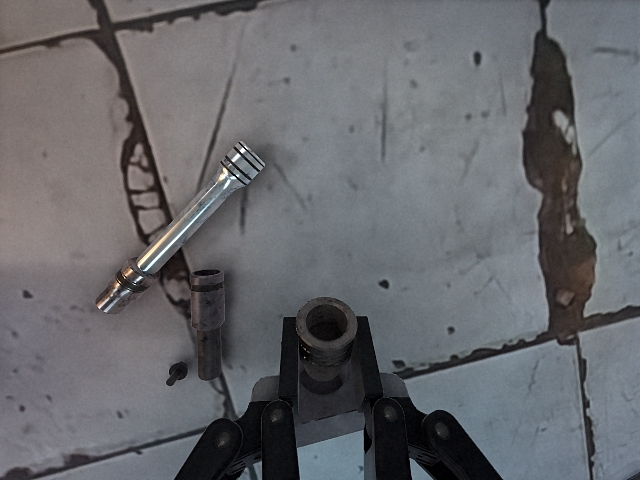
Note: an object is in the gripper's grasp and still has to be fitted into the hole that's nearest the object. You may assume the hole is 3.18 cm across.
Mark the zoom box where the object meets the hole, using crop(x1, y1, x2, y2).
crop(280, 290, 400, 410)
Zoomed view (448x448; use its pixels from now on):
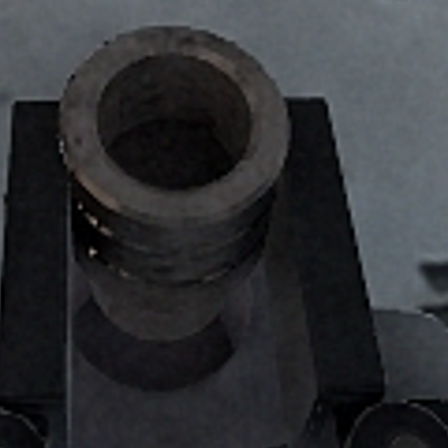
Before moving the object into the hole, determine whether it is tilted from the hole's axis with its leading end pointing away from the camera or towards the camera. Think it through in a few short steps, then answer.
If it were straight, the object would be seen about 29° from end-on
It's seen about 26° from end-on
Its tail end leans 29 - 26 = 3° towards the camera, so its leading end points away from the camera
Answer: away
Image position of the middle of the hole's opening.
[155, 288]
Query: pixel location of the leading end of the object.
[159, 268]
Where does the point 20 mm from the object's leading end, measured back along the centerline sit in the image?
[166, 202]
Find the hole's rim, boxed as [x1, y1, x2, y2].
[59, 201, 252, 391]
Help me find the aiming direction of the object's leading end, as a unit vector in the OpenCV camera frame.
[-0.04, 0.79, 0.62]
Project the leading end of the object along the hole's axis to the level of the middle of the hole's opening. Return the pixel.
[157, 287]
